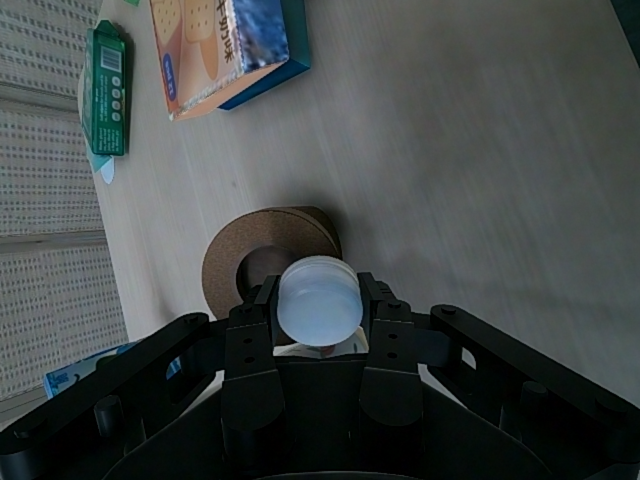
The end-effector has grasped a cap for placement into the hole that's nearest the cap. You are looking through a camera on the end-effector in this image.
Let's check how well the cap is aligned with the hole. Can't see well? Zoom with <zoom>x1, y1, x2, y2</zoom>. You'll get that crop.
<zoom>190, 140, 480, 430</zoom>
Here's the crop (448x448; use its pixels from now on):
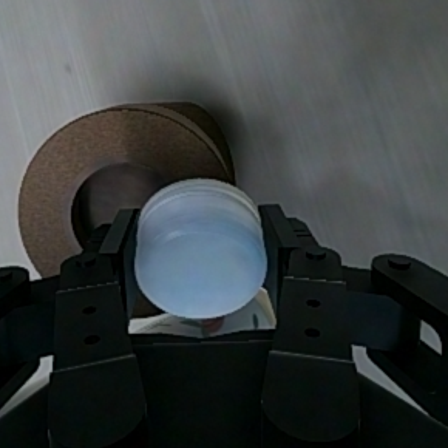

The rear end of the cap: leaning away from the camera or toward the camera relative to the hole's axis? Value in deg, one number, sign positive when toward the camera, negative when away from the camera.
-19

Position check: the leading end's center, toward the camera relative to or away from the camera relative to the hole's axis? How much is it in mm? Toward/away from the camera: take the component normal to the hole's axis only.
Toward, 10.1 mm

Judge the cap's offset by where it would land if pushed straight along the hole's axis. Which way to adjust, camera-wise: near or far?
Far.

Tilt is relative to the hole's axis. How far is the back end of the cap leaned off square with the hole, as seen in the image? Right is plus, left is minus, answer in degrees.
6°

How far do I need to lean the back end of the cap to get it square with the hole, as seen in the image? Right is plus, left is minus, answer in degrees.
-6°
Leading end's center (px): (199, 230)
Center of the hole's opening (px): (127, 218)
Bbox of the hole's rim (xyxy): [71, 162, 183, 271]
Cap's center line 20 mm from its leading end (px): (201, 272)
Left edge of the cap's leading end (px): (138, 219)
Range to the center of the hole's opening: 18.2 cm
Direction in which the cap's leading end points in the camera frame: [-0.03, -0.48, 0.88]
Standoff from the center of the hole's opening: 24.7 mm
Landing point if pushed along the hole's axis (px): (199, 210)
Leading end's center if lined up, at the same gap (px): (115, 239)
